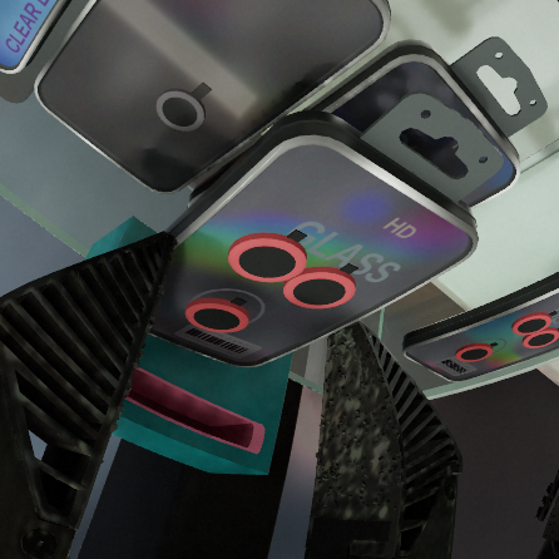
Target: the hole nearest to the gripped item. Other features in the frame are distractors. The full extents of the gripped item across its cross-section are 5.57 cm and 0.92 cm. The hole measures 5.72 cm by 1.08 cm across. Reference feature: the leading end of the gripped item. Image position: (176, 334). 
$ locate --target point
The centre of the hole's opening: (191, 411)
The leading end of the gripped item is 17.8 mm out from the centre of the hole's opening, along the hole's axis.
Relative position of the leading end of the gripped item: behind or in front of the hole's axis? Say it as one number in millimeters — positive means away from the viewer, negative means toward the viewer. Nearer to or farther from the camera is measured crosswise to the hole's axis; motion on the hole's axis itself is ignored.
-12
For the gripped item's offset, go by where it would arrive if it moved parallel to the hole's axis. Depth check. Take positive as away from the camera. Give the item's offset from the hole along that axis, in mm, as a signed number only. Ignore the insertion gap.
-12
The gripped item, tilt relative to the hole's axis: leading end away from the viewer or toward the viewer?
away
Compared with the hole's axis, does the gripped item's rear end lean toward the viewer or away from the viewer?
toward
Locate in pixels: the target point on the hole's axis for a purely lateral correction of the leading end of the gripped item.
(224, 408)
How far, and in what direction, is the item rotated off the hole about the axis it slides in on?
5 degrees counterclockwise
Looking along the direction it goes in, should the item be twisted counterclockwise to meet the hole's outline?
No.
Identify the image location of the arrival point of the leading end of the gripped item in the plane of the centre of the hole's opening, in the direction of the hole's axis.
(147, 342)
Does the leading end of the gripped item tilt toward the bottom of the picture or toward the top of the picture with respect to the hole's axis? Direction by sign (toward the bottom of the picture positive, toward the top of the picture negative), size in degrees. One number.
7
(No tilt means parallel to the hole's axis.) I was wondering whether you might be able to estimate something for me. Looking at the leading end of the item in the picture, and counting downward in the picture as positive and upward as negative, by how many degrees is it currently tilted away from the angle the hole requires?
+7°
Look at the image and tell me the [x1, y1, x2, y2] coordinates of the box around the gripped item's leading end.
[107, 296, 239, 365]
